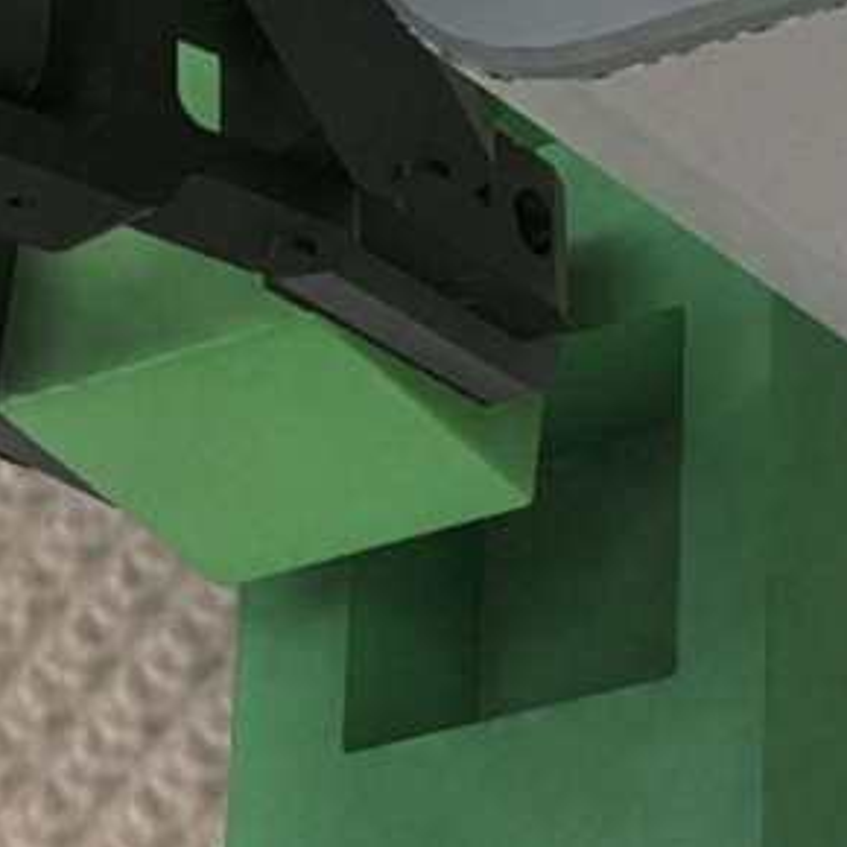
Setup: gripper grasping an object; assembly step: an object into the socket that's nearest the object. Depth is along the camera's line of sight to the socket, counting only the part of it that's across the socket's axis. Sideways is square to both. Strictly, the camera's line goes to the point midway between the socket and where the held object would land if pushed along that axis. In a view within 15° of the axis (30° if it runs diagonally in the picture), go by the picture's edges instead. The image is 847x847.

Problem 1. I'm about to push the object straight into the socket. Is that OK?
No. Swing the object's rear end 6 degrees down in the image and 4 degrees closer to the camera, pivoting on its leading end. Move the object 5 mm down in the image and 14 mm closer to the camera. Then slide it straight in.
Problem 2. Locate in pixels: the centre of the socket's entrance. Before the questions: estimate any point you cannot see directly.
(512, 530)
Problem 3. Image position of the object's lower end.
(393, 387)
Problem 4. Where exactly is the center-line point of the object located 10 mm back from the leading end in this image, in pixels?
(332, 335)
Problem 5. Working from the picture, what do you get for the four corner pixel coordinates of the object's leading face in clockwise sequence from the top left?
(259, 275), (569, 181), (535, 507), (217, 593)
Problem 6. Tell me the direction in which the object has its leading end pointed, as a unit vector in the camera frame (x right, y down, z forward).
[0.60, 0.48, 0.64]
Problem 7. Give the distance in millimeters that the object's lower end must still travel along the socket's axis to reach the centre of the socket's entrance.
9 mm
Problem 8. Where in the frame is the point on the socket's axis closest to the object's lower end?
(456, 495)
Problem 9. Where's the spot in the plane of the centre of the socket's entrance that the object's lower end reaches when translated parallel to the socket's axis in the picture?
(449, 423)
